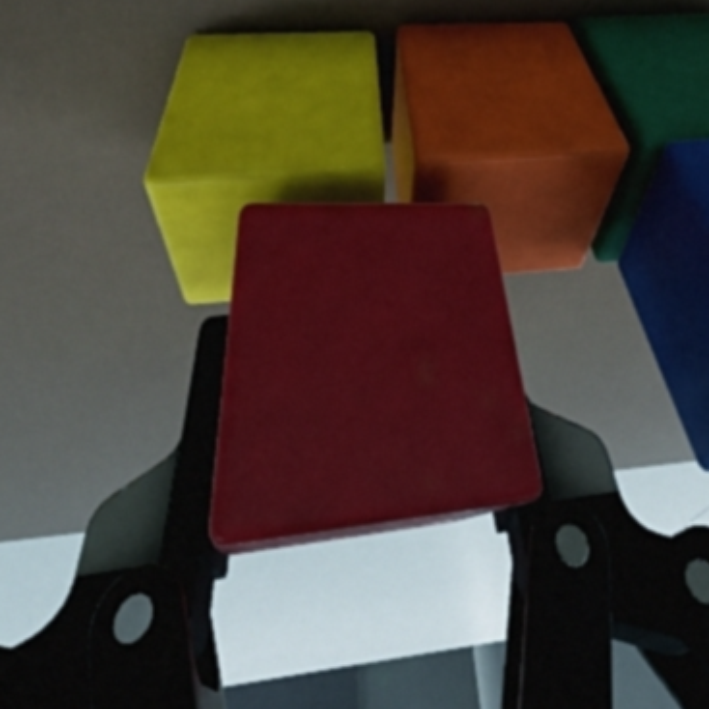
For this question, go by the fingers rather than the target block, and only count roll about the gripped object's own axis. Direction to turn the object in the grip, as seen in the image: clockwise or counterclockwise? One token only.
counterclockwise

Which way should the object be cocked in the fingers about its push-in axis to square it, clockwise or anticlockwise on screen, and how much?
anticlockwise, 10.1°

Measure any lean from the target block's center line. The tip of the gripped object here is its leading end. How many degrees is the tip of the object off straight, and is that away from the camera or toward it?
11.0°, toward the camera

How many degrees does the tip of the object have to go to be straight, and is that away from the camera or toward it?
11.0°, away from the camera

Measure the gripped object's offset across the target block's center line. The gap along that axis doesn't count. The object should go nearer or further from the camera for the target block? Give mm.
Further, 4.9 mm.

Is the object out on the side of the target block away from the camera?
No

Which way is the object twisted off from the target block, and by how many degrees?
Clockwise, 8.5°

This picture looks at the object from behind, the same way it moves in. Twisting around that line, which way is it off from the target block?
Clockwise.

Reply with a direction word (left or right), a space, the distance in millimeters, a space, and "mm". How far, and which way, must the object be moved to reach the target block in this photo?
left 17.4 mm

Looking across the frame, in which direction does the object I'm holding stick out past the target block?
To the right.

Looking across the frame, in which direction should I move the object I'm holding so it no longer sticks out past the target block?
To the left.
